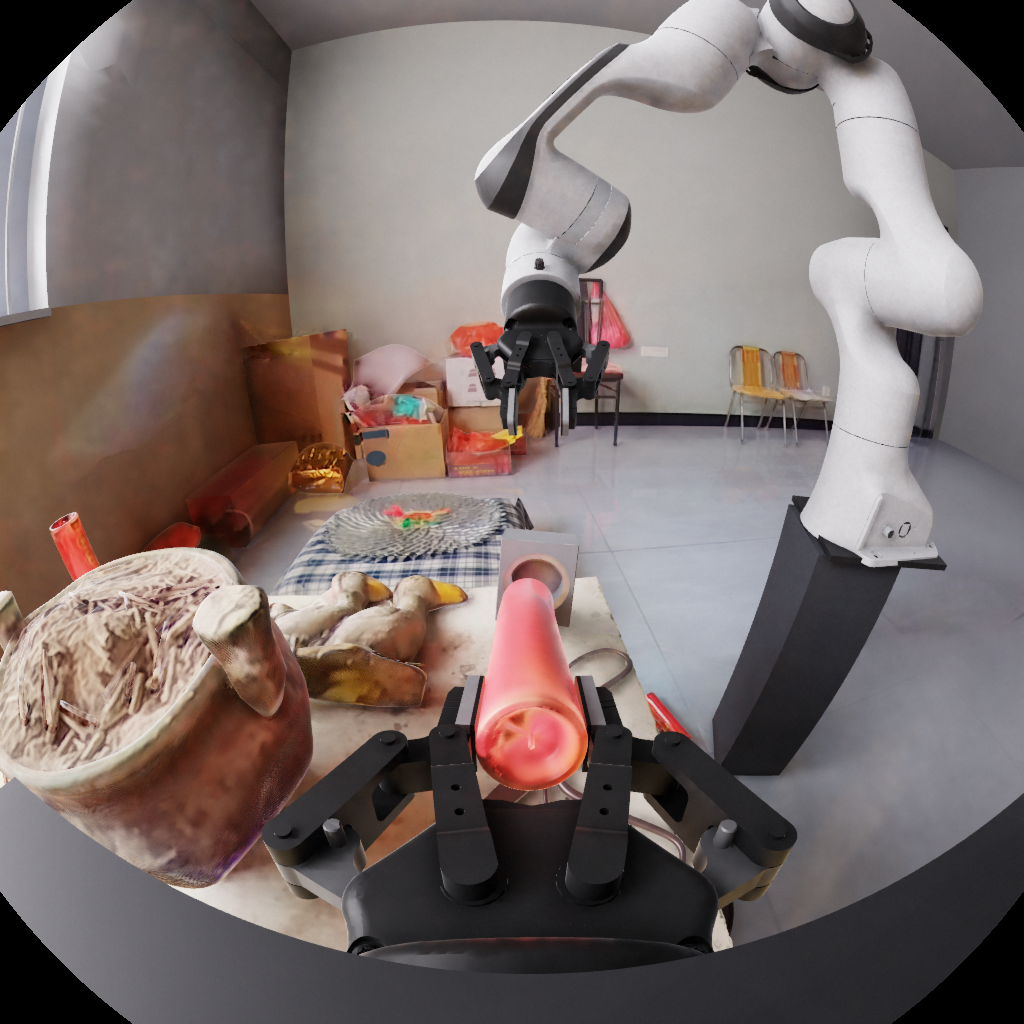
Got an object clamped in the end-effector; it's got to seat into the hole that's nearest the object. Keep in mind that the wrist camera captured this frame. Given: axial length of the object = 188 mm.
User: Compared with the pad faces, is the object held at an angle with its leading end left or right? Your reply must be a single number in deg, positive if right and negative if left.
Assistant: -1
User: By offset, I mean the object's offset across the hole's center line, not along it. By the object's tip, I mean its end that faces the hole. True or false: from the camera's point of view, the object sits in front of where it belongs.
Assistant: False
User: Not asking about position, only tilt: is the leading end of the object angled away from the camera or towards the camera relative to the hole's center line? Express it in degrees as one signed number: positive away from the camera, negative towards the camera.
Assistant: 6
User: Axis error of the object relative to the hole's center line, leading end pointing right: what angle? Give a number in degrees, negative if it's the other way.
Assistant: -3
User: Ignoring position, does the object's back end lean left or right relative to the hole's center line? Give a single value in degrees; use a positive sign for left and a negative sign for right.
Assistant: -3
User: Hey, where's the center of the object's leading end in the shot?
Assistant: (527, 602)
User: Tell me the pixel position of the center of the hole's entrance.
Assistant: (536, 584)
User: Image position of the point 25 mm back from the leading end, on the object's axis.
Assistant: (528, 611)
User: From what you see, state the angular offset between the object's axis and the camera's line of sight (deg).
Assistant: 15
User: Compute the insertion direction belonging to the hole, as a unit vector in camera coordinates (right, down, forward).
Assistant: [0.07, -0.15, 0.99]
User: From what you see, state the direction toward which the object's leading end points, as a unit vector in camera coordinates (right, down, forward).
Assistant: [0.02, -0.05, 1.00]
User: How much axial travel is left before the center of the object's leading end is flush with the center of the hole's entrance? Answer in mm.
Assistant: 4 mm
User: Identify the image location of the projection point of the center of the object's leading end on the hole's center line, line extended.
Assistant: (536, 586)
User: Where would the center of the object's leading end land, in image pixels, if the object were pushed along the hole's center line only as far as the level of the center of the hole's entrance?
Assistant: (527, 600)
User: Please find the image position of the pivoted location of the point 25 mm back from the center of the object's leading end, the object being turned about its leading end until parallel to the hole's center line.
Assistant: (526, 615)
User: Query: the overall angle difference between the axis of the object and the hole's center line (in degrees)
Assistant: 7
